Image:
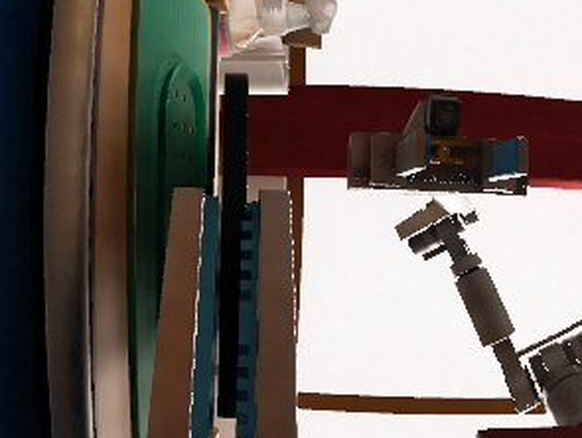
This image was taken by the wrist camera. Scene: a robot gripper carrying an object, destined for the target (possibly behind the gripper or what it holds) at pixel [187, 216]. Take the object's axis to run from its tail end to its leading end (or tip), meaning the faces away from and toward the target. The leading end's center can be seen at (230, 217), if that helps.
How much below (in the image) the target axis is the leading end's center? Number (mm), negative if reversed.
-0.3

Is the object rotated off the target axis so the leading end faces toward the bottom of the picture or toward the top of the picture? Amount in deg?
1 degree down

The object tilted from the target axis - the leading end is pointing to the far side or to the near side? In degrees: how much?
9 degrees to the near side

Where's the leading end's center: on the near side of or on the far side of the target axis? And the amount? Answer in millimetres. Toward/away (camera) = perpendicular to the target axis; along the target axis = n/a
Unclear from this view: somewhere between 2.0 mm to the near side and 9.0 mm to the far side. A closer look or another angle would help.

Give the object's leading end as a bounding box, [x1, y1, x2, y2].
[216, 66, 236, 429]

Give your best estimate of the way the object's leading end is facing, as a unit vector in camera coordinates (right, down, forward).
[-1.00, -0.03, 0.05]

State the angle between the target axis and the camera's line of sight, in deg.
75

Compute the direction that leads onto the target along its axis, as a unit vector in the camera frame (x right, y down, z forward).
[-0.98, -0.04, 0.21]

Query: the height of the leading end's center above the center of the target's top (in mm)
14.4

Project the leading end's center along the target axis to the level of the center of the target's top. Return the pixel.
(190, 216)

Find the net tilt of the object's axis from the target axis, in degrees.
9
